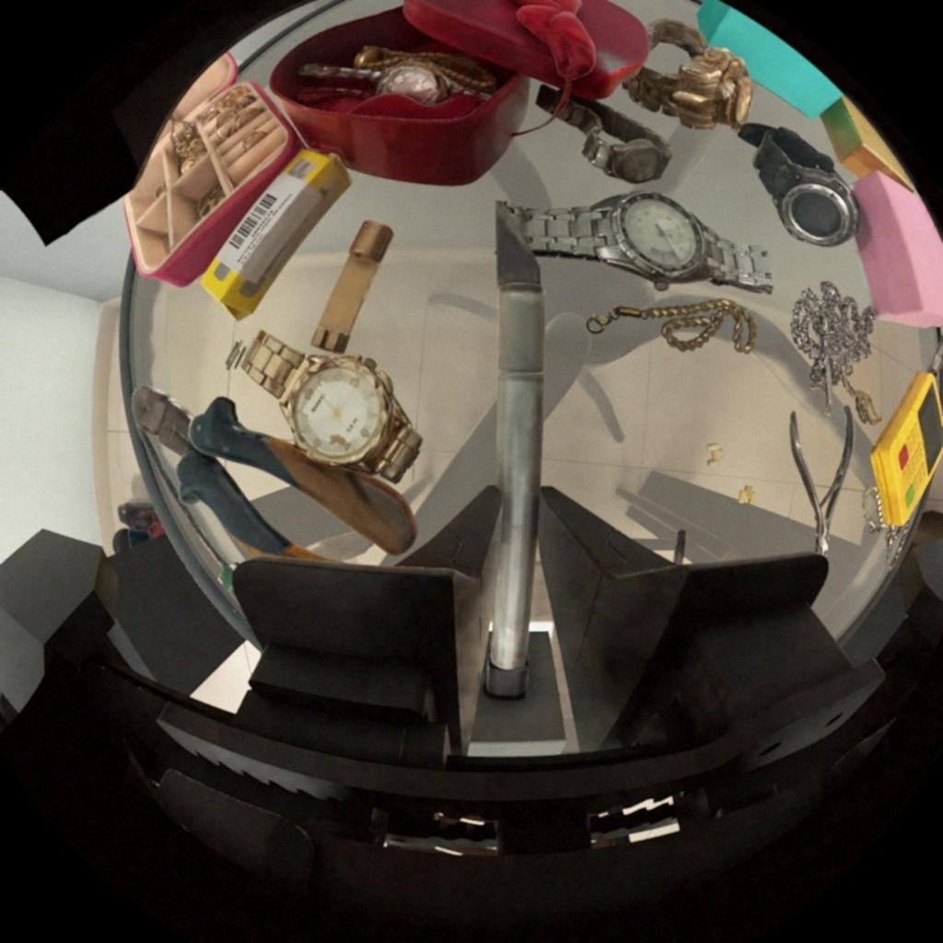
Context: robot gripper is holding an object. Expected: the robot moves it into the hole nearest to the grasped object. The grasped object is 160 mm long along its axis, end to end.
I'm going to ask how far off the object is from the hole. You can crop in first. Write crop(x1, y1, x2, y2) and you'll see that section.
crop(430, 570, 600, 740)
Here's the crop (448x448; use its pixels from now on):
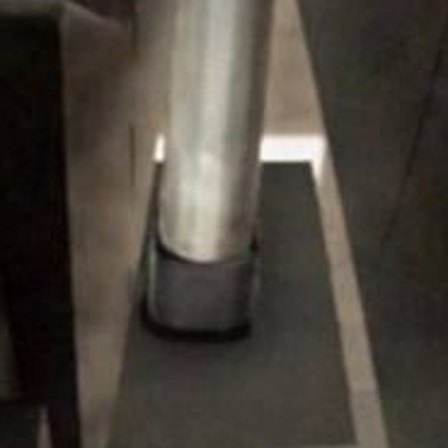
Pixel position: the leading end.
(200, 300)
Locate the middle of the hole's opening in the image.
(199, 295)
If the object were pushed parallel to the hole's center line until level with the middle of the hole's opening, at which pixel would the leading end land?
(199, 306)
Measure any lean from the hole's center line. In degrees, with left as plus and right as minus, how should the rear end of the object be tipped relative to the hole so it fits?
-3°
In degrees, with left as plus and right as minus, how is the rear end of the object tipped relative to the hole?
+3°
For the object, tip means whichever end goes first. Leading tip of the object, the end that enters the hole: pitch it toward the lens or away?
Away
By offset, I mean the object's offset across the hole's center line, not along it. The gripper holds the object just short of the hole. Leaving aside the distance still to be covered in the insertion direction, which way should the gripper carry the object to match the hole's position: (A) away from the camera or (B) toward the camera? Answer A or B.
A
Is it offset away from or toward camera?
Toward
